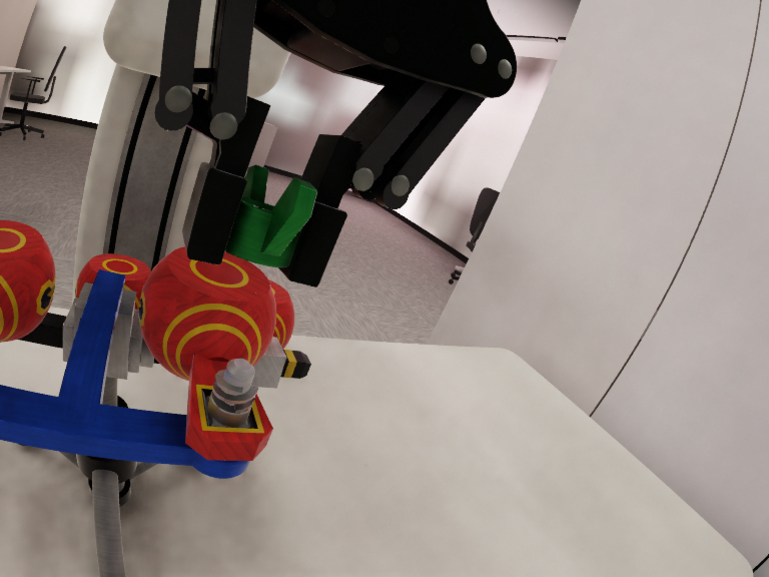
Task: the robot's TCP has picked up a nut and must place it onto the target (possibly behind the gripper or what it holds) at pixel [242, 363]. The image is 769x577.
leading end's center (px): (251, 253)
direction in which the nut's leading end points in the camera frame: [-0.36, 0.92, 0.18]
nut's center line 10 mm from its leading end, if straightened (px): (265, 212)
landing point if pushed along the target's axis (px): (227, 343)

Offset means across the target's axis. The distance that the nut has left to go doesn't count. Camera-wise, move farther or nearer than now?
Nearer

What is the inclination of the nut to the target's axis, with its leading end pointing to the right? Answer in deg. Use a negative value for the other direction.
-0.3

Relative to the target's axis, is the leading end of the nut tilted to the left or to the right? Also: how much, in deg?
0.3 deg left

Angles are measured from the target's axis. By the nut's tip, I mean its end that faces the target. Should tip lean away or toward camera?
away
